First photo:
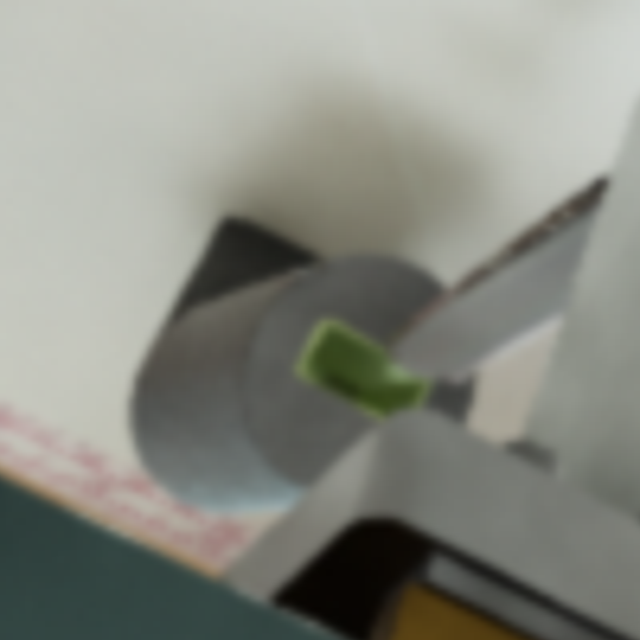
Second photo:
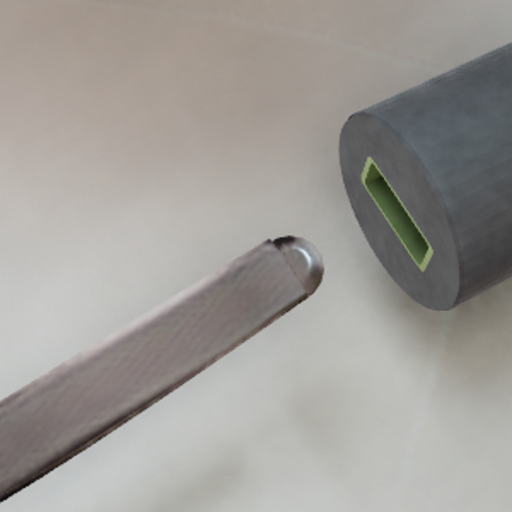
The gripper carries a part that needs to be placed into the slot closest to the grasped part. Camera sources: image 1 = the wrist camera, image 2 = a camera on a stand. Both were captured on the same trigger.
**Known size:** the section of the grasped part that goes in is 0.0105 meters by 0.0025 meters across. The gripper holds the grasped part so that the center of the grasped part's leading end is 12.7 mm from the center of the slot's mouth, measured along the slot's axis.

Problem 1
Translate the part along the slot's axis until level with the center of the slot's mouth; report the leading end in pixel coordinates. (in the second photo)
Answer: (396, 211)

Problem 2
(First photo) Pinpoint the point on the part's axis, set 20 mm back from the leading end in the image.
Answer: (487, 314)

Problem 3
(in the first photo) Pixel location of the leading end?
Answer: (405, 370)

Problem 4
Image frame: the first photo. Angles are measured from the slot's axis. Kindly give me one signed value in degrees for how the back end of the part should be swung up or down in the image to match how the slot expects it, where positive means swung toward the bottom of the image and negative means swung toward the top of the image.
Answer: +12°

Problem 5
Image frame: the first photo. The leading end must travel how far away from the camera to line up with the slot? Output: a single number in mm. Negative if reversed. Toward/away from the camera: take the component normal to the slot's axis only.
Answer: 0.2

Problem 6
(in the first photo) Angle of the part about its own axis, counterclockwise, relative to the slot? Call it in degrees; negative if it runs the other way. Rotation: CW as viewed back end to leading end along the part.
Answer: -1

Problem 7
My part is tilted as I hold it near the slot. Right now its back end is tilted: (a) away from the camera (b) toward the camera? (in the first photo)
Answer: a

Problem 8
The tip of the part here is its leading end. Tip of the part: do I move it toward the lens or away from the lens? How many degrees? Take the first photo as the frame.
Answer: Away from the lens, 5°

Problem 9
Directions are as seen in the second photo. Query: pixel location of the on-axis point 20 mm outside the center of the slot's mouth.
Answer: (270, 275)

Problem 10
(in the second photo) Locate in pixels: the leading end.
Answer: (317, 249)

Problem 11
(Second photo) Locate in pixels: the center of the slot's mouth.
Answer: (395, 214)

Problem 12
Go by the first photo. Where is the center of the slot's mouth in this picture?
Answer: (365, 374)

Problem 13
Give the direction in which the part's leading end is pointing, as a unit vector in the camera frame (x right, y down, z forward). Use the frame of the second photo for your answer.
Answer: [0.83, -0.54, 0.13]

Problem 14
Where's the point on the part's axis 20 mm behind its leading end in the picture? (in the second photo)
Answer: (192, 331)

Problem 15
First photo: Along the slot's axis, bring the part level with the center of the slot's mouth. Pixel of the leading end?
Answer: (364, 379)

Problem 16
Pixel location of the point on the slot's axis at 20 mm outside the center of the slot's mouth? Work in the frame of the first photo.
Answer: (432, 360)

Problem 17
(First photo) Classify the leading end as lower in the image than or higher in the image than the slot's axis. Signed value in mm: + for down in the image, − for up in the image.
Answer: 0.5

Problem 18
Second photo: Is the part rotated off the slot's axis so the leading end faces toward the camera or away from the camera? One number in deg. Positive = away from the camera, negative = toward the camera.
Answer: -11

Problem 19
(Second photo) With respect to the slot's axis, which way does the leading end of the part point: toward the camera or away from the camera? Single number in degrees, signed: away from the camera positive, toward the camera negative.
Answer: -11
